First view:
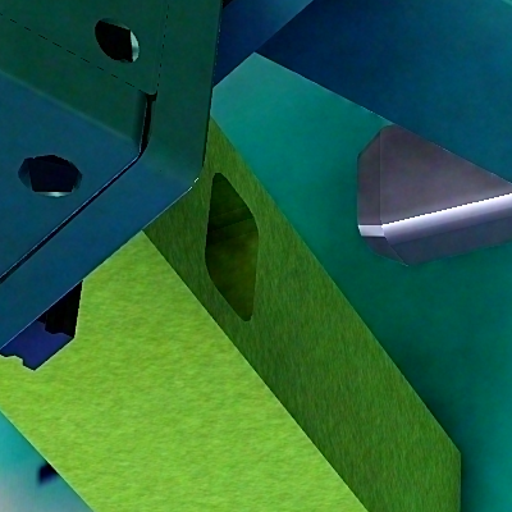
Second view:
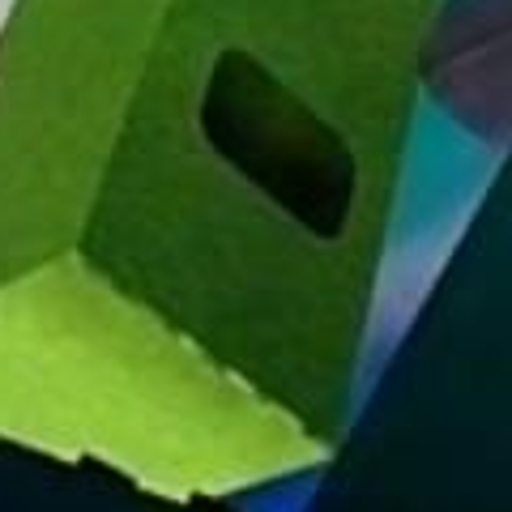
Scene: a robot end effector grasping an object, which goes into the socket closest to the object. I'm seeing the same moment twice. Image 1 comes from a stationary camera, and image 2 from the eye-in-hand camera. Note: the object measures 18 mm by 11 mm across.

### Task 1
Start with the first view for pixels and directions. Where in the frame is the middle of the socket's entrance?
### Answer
(232, 246)
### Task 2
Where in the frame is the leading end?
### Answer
(369, 203)
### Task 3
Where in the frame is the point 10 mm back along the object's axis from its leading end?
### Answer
(439, 185)
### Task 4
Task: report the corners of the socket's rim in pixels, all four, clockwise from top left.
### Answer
(214, 161), (260, 223), (251, 332), (202, 271)
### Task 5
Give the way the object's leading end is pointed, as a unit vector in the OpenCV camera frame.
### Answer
[-0.93, 0.21, 0.32]
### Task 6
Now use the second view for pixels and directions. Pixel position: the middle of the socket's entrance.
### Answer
(281, 143)
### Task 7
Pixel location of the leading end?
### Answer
(467, 95)
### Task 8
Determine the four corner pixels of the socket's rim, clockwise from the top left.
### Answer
(225, 33), (361, 155), (337, 253), (192, 130)
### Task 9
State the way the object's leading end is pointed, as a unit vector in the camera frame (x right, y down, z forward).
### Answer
[-0.81, 0.39, 0.44]
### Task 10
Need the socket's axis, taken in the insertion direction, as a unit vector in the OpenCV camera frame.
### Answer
[-0.78, 0.39, 0.49]
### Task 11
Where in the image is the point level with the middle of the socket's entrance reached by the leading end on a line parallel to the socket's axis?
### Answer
(295, 178)
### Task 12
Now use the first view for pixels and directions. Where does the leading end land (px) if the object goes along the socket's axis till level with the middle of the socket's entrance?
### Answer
(222, 250)
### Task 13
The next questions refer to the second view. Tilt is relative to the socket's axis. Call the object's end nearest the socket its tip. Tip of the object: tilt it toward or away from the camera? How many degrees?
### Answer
Away, 3.4°
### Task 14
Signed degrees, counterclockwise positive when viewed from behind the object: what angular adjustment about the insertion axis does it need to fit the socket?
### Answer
-10.5
